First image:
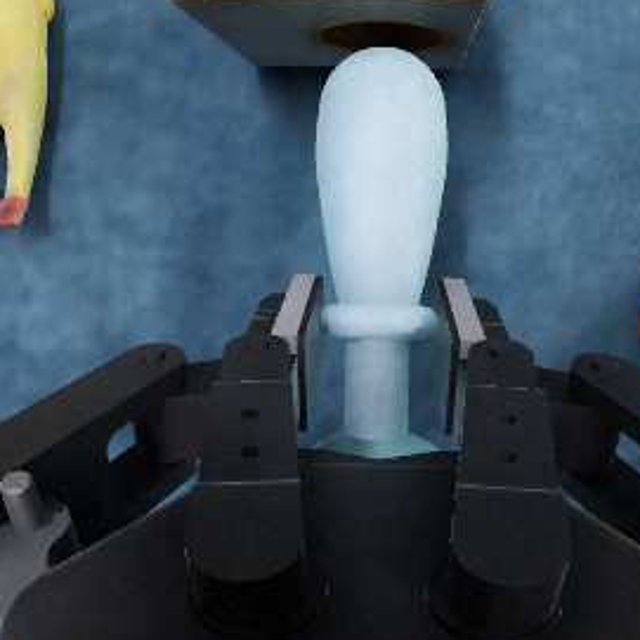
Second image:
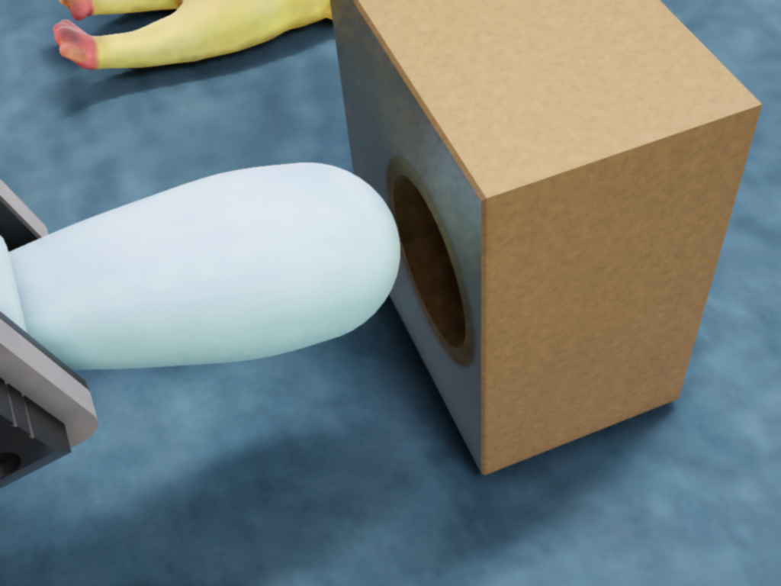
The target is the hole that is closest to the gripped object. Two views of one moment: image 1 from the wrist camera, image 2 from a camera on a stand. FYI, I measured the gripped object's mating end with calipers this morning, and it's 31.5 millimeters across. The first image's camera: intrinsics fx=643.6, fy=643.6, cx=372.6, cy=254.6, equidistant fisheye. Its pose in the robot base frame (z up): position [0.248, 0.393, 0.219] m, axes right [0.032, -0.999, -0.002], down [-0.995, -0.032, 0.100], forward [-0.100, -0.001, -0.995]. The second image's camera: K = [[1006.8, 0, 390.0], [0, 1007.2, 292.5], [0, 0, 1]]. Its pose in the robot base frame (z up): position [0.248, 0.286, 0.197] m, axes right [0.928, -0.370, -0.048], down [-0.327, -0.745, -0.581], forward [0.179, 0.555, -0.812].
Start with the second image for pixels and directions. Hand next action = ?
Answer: Tilt the gripped object's rear end 6 deg toward the bottom of the picture and 10 deg away from the viewer, pivoting on its leading end. Shift the gripped object 7 mm toward the bottom of the picture and 10 mm away from the viewer. Then slide it straight in.
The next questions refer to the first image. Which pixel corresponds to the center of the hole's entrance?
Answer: (382, 38)
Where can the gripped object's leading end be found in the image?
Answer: (383, 52)
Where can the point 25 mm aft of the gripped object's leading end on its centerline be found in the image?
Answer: (381, 147)
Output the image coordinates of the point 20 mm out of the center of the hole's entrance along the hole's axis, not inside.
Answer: (380, 110)
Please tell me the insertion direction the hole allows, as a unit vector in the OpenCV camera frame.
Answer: [0.03, -0.99, -0.10]
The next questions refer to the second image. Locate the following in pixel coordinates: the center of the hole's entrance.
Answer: (427, 262)
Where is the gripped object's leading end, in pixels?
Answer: (392, 235)
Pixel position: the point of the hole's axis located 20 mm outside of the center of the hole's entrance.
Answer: (327, 297)
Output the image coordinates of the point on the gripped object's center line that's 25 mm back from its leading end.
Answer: (256, 263)
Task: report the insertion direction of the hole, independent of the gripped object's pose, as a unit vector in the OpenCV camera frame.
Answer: [0.93, -0.33, 0.18]
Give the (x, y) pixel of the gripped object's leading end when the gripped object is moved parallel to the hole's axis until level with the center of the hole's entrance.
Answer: (427, 223)
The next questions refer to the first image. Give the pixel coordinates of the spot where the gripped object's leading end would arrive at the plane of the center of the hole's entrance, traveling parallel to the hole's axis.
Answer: (384, 27)
